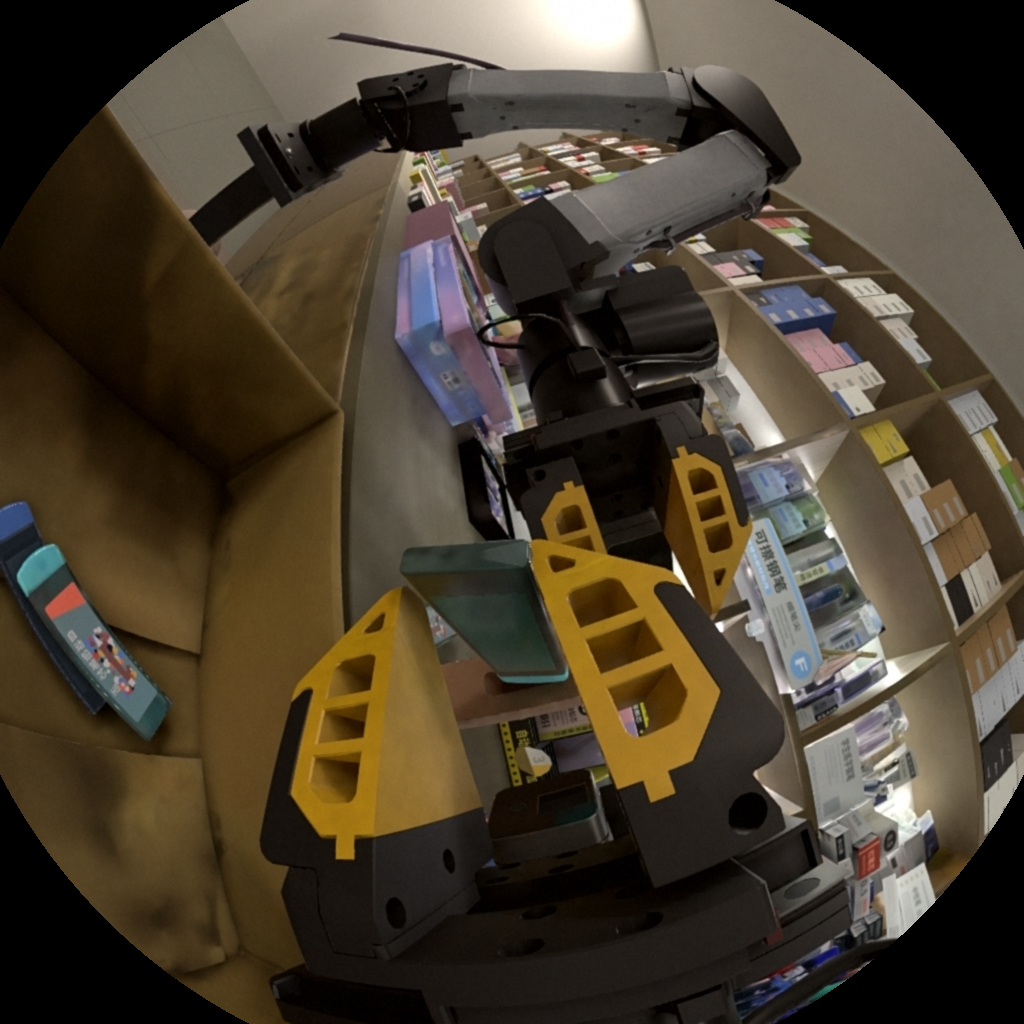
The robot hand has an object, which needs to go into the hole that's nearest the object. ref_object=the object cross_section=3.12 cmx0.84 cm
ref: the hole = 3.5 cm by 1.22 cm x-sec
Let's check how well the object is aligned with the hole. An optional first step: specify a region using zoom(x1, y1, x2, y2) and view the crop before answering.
zoom(400, 490, 670, 760)
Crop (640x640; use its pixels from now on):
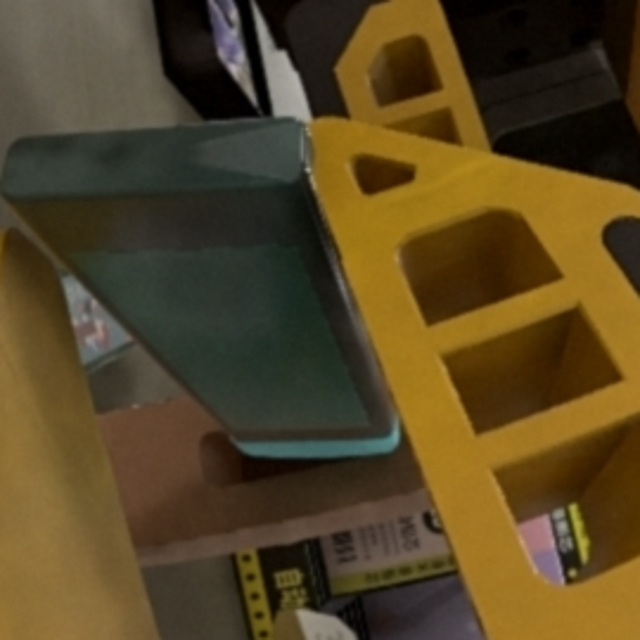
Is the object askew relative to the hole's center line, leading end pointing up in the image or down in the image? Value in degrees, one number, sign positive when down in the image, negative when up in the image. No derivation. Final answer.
4
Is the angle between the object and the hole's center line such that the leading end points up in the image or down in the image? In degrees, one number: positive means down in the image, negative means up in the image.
4
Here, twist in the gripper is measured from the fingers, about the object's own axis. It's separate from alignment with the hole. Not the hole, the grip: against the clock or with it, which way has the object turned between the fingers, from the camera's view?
with
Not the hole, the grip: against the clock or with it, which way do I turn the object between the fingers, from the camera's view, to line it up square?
against
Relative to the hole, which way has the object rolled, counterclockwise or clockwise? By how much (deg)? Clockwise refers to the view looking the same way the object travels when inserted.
Clockwise, 11°
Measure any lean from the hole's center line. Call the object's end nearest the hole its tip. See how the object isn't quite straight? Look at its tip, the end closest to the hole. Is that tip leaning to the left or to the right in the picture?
Left
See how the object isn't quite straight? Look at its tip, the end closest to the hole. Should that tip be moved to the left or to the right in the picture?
Right
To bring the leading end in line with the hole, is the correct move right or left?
Left
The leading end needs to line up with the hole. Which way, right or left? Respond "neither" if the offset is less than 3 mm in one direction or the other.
Left
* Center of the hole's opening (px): x=280, y=445
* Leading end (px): x=322, y=438
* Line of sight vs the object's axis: 16°
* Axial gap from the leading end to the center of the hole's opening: 1.7 mm
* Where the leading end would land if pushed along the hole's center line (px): x=324, y=440
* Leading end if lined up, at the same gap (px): x=278, y=444
